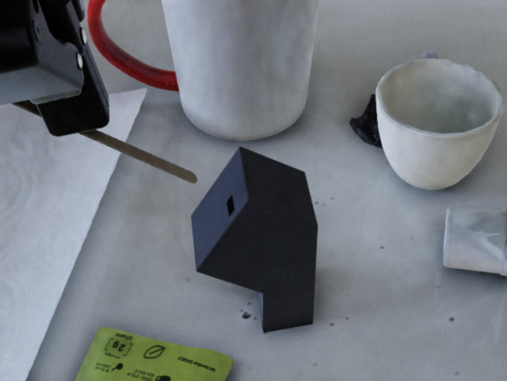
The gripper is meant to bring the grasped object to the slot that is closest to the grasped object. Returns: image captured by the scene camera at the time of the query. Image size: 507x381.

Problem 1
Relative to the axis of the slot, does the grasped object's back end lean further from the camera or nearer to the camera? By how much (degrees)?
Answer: nearer, 10°
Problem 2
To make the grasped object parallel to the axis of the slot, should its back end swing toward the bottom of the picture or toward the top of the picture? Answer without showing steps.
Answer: down
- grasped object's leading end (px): [196, 179]
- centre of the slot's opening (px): [230, 205]
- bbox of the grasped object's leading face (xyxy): [194, 173, 197, 184]
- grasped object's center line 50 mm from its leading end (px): [90, 132]
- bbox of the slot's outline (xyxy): [226, 195, 234, 215]
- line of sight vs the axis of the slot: 67°
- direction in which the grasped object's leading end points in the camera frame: [0.75, 0.34, 0.56]
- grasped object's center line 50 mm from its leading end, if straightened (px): [80, 136]
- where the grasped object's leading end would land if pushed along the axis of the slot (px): [235, 193]
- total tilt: 11°
